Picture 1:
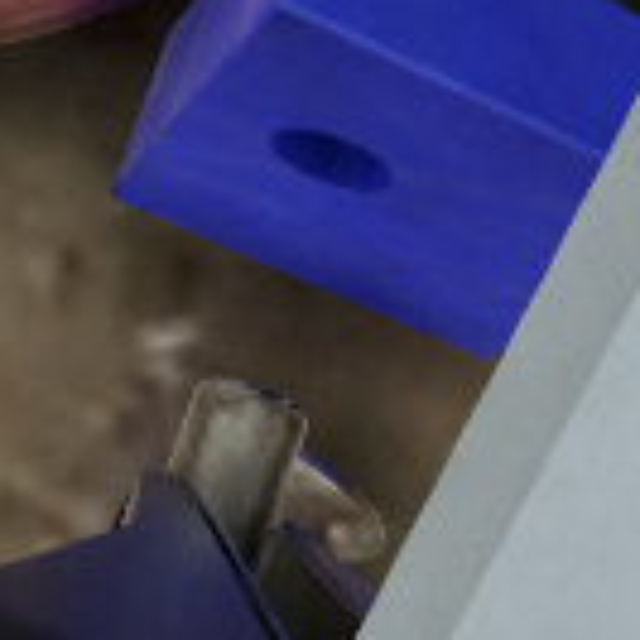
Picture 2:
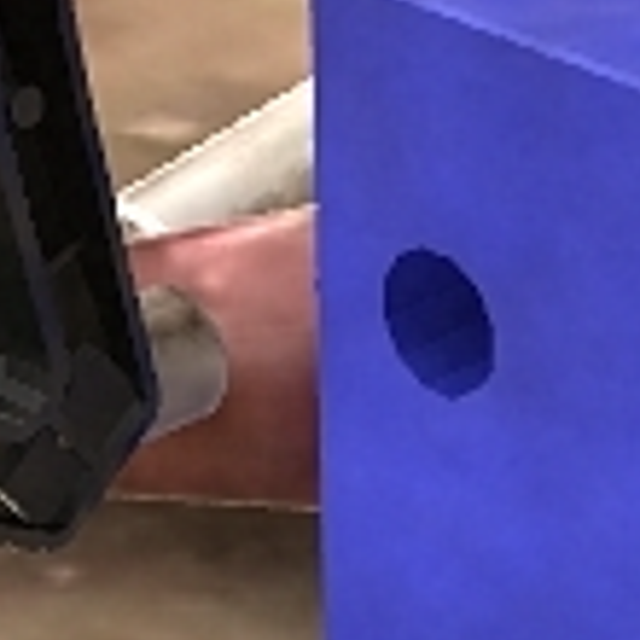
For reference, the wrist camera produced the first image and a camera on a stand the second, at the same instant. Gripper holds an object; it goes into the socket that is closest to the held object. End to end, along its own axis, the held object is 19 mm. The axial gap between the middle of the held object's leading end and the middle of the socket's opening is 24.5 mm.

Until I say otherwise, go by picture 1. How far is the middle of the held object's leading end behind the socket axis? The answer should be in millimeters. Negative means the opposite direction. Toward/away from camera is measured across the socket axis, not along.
-6.6
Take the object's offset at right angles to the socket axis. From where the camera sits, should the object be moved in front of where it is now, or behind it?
behind
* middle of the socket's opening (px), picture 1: (330, 160)
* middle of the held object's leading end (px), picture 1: (255, 398)
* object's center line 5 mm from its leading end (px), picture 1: (235, 452)
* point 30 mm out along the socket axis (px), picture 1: (222, 469)
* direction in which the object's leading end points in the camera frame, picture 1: [0.32, -0.93, 0.16]
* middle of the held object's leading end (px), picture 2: (186, 347)
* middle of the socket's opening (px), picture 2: (438, 324)
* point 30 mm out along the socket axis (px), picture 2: (140, 459)
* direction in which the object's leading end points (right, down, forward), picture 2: [0.72, -0.40, 0.57]
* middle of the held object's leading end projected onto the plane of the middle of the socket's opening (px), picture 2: (430, 240)
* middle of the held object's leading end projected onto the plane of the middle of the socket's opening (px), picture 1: (346, 137)
